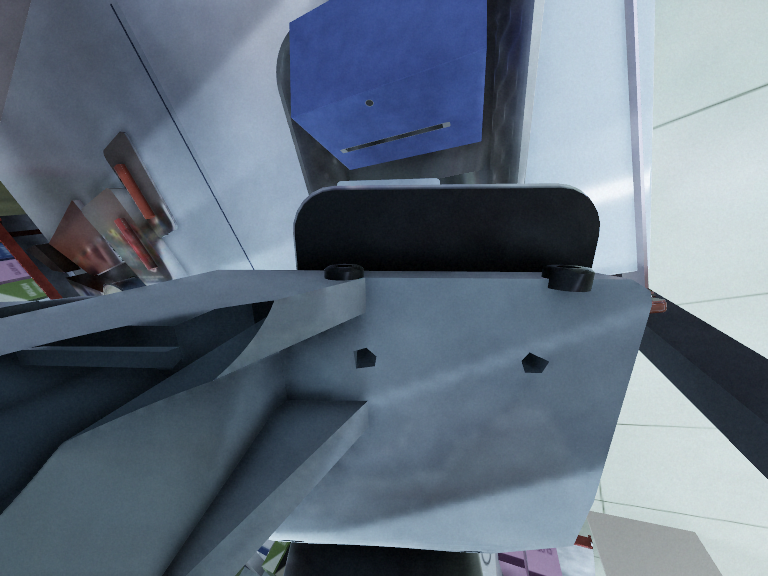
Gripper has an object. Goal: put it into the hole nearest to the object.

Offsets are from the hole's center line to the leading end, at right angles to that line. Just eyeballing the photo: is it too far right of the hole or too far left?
It's too far left.
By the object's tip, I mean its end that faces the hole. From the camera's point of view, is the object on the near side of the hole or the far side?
The near side.
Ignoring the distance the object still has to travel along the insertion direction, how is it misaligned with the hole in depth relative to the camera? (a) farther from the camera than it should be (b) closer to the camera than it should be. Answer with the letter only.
b
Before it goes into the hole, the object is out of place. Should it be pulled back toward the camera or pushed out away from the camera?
Pushed out
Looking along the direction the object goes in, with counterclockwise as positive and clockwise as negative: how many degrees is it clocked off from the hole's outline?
-19.2°
